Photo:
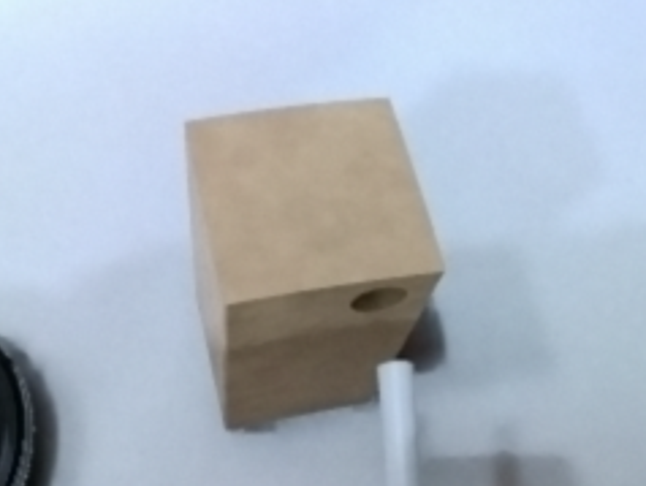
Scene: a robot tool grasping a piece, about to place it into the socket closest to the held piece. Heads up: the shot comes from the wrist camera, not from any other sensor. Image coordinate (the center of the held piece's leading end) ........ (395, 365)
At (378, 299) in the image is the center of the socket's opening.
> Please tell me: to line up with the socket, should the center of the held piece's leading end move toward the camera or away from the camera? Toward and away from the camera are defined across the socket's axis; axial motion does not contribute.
Toward
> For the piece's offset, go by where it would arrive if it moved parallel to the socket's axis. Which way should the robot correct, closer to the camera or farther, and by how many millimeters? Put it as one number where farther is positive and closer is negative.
-6 mm
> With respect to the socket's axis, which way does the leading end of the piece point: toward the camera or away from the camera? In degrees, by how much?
Toward, 3°
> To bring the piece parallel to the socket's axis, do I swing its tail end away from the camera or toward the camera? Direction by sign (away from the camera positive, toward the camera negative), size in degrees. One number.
-3
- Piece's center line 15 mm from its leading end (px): (399, 433)
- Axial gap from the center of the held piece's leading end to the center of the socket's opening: 13 mm
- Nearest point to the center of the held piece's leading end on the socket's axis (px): (394, 356)
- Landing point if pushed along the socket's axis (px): (380, 310)
